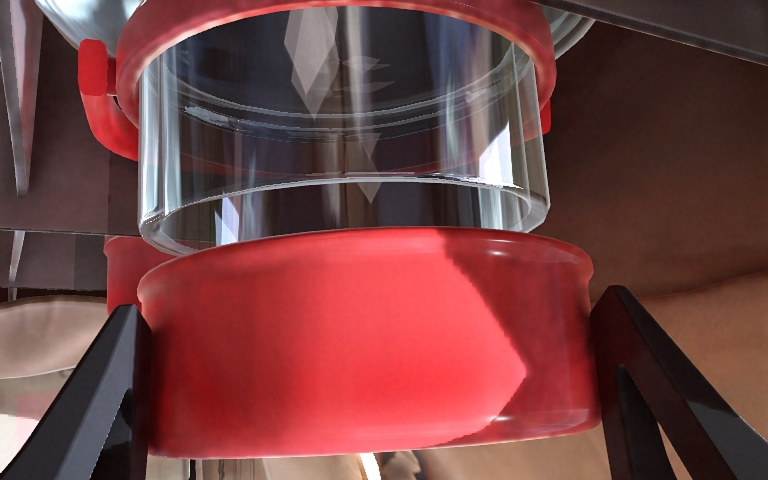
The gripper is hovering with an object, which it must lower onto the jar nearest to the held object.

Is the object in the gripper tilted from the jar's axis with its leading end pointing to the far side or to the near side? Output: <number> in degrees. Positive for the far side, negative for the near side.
4.2
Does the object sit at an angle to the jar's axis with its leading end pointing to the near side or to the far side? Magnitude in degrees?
Far side, 4.2°
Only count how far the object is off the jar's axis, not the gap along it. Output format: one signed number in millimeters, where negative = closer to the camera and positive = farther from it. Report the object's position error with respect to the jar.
5.0
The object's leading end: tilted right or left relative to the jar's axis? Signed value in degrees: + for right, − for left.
0.4
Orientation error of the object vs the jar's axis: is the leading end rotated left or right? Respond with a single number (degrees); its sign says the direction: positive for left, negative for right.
-0.4
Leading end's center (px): (368, 287)
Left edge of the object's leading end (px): (150, 298)
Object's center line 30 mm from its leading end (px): (374, 408)
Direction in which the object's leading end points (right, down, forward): [-0.06, -0.96, 0.26]
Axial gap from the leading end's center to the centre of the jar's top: 12.5 mm
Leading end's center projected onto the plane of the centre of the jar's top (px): (365, 239)
